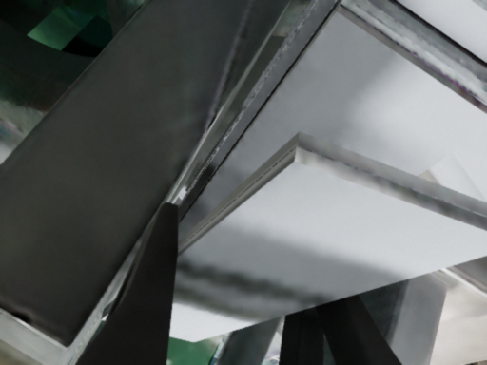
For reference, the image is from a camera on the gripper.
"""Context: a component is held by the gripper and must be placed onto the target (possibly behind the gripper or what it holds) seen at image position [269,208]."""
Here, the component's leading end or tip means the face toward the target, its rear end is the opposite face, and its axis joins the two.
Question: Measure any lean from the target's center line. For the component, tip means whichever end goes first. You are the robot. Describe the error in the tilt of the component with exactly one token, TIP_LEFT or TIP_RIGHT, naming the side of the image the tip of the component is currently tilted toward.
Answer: TIP_LEFT

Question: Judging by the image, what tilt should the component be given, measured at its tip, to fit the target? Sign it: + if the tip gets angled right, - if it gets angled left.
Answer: 16°

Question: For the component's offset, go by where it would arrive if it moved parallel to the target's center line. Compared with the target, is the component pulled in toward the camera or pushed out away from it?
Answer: Pulled in

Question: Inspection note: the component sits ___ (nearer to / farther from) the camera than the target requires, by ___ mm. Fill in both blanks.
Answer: Nearer to, 3 mm

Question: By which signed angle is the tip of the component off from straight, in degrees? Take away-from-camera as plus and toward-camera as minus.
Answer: -7°

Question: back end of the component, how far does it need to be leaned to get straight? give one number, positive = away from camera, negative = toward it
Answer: -7°

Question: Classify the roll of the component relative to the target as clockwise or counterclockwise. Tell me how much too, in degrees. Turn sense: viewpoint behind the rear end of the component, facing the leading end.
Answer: clockwise, 3 degrees

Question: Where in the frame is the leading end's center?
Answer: (221,283)

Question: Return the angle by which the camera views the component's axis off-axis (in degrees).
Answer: 75 degrees

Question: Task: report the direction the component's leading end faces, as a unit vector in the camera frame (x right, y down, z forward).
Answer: [0.17, -0.89, 0.43]

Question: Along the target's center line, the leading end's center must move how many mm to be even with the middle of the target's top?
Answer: 28 mm

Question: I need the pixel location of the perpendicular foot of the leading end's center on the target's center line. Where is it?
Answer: (227,291)

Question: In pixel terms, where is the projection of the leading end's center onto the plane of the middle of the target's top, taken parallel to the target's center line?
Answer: (264,199)

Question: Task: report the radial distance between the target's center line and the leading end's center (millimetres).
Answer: 4 mm
